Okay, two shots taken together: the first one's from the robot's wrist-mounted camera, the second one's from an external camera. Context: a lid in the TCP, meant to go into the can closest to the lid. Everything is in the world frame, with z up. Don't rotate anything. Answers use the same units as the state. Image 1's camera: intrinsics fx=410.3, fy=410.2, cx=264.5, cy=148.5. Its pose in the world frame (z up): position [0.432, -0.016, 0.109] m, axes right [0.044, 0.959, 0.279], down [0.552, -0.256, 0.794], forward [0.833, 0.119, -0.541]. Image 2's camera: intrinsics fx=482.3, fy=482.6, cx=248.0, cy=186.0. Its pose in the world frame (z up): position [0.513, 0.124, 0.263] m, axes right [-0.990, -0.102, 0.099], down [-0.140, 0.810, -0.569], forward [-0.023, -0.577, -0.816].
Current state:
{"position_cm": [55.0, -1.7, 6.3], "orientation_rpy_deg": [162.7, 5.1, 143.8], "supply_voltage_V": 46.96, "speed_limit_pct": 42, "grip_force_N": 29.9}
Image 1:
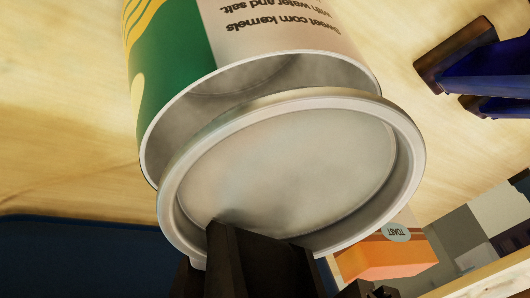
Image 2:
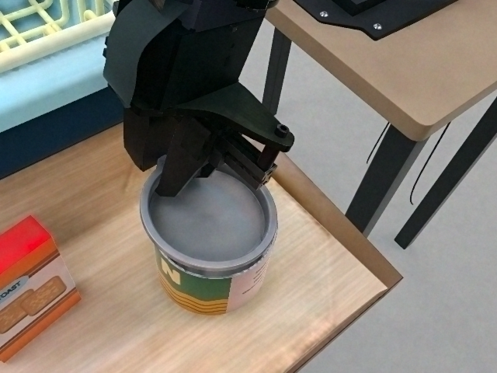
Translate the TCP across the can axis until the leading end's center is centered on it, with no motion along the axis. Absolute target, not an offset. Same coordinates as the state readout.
[54.6, -2.0, 6.3]
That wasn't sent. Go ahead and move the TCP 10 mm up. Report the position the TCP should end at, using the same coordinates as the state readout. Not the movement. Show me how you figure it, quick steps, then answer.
Now at [55.0, -1.7, 6.3]
Move by [0.0, 0.0, 1.0]
x: 55.0 + 0.0 = 55.0
y: -1.7 + 0.0 = -1.7
z: 6.3 + 1.0 = 7.3
Answer: [55.0, -1.7, 7.3]
